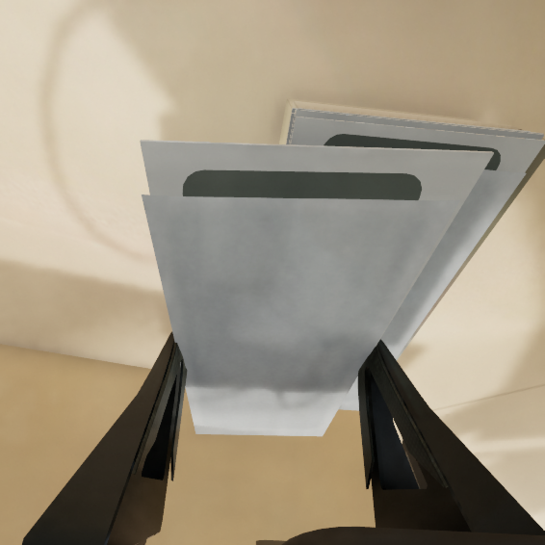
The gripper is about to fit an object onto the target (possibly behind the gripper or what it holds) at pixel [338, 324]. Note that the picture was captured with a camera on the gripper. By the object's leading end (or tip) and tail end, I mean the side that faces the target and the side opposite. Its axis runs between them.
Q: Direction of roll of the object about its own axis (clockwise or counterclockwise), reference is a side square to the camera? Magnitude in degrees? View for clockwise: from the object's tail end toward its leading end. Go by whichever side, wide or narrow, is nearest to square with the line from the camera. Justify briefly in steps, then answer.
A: Across its leading end, its midline runs from [181, 354] to [366, 359]
Square to the camera, that would run from [183, 362] to [370, 350]
So it's rolled about 9° clockwise
Final answer: 9 degrees clockwise

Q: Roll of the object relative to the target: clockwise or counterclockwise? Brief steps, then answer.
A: Across its leading end, its midline runs from [181, 354] to [366, 359]
Matched to the target, that would run from [180, 351] to [364, 361]
So it's rolled about 3° counterclockwise
Final answer: Counterclockwise

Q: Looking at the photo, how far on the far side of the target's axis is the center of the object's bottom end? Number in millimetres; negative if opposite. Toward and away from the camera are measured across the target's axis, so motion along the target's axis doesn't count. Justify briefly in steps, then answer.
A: Leading end at [274, 356], target at [338, 324]
Gap along the axis ≈ 26.3 mm
Pushed straight on, it lands at [270, 315]
Its miss has a component of 20.4 px to the near side
Scale that way ≈ 1.35 px/mm
Offset = 20.4 / 1.35 = 15.1 mm
Final answer: -15.1

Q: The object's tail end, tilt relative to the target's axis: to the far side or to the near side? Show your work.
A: If it were straight, the object would be seen about 52° from end-on
It's seen about 56° from end-on
Its tail end leans 56 - 52 = 4° to the far side, so its leading end points to the near side
Final answer: Far side

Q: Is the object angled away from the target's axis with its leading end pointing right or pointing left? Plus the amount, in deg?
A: 1 degree right

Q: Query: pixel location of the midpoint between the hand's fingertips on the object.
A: [272, 344]

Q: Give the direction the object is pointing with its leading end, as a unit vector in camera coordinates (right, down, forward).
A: [0.01, -0.73, 0.68]

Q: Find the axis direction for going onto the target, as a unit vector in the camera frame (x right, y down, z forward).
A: [0.03, -0.68, 0.73]

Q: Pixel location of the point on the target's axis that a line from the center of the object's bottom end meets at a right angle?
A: [351, 365]

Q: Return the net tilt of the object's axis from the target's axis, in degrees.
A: 4
